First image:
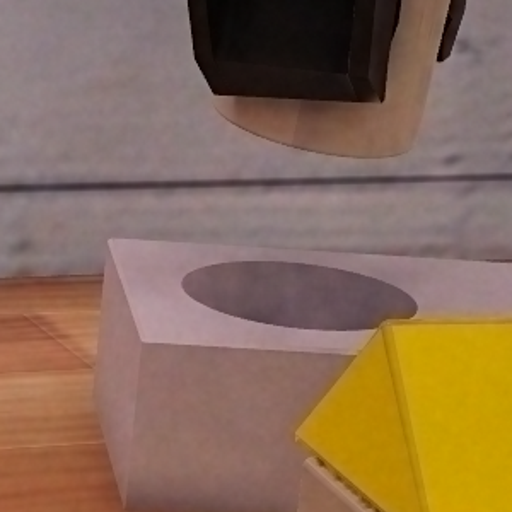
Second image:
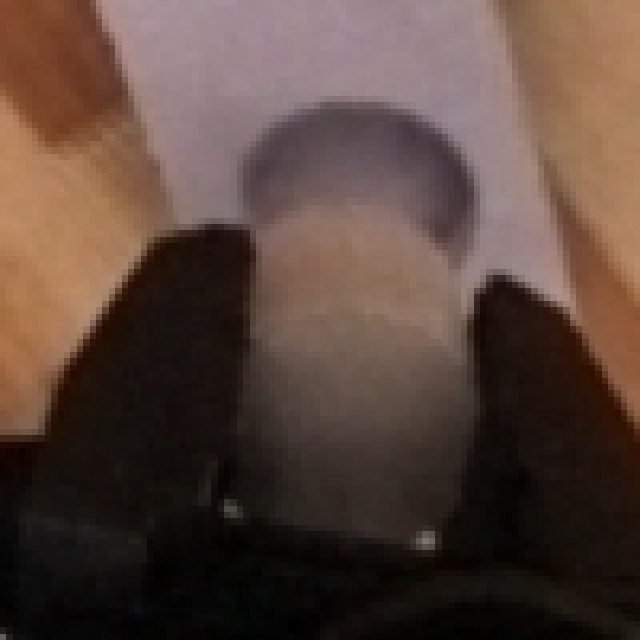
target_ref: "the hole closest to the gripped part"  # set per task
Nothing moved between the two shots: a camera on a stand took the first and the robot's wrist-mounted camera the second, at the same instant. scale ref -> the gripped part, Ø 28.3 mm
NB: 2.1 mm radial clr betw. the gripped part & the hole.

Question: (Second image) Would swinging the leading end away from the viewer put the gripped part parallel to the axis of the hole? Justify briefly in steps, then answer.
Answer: Leading end at (341, 313)
20 mm back along its center line: (343, 393)
If it were straight, that would be at (334, 411)
The difference has a component of 17.5 px toward the viewer
At about 7.85 px/mm, that's 17.5 / 7.85 = 2.2 mm
Its rear end leans asin(2.2 / 20) = 6° that way, so its leading end points away from the viewer
So: No
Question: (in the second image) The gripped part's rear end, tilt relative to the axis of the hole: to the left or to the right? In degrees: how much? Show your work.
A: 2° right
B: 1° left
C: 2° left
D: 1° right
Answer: Leading end at (341, 313)
20 mm back along its center line: (343, 393)
If it were straight, that would be at (334, 411)
The difference has a component of 7.5 px to the right
At about 9.46 px/mm, that's 7.5 / 9.46 = 0.8 mm
Its rear end leans asin(0.8 / 20) = 2° that way, so its leading end points to the left
So: A
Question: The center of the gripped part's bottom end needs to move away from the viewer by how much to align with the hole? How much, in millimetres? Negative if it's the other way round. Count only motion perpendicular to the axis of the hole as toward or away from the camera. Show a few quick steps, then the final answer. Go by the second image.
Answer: The second image: leading end at (341, 313), hole at (353, 212)
The first image: leading end at (313, 122), hole at (299, 294)
Let g be the gap along the axis, d the offset away from the second image's camera, and s the offset to the right in the second image
s ≈ -0.6 mm
In the second image it looks 11.9 mm out along the axis: 0.46 g + 0.89 d = 11.9
In the first image it looks 23.4 mm out along the axis: 0.96 g + 0.04 d - 0.27 s = 23.4
Solving: g = 24.2 mm, d = 0.9 mm
So: -0.9
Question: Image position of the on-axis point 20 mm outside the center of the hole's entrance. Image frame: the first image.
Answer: (315, 153)
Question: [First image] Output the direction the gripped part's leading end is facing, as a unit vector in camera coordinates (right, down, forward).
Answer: [-0.18, 0.92, 0.35]
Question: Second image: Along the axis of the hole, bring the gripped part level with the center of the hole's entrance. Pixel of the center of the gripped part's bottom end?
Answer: (348, 218)
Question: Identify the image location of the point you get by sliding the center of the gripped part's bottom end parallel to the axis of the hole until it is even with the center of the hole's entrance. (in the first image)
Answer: (294, 292)
